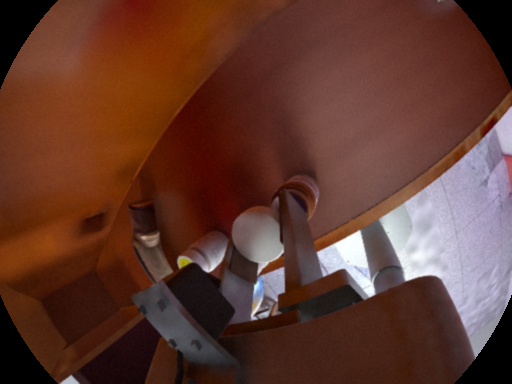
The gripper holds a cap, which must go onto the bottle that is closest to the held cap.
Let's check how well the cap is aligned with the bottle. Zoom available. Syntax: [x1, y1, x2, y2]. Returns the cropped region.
[220, 150, 330, 260]
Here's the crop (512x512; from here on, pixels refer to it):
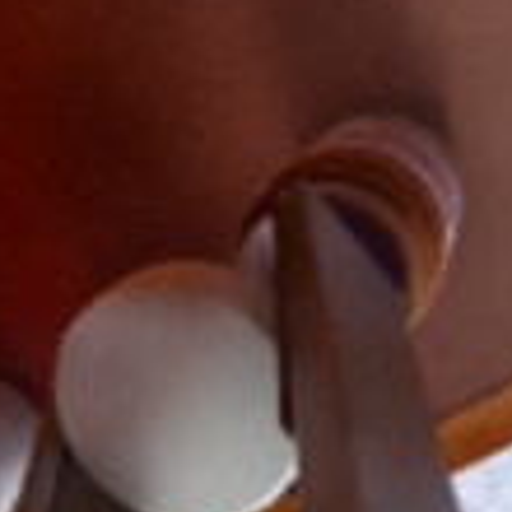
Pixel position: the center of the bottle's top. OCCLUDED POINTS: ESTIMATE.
(318, 287)
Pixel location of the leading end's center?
(198, 382)
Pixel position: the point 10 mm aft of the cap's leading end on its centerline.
(175, 410)
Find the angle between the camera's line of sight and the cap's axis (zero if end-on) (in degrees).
29.5°
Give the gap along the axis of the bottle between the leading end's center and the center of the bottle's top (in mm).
22.9 mm
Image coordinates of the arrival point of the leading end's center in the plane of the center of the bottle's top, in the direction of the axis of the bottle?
(246, 325)
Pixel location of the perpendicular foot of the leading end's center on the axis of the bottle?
(280, 342)
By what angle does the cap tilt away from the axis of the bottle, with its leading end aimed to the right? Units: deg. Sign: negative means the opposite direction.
-2.0
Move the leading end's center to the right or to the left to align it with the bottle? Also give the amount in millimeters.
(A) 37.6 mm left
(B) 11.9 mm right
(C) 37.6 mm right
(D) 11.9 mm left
B
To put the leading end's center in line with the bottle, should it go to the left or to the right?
Right
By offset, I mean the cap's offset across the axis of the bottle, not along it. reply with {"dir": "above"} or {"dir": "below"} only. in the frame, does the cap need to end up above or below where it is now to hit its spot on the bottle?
{"dir": "above"}
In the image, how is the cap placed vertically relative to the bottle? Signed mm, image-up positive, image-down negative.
-8.3 mm
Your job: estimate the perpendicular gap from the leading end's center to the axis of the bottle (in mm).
14.5 mm
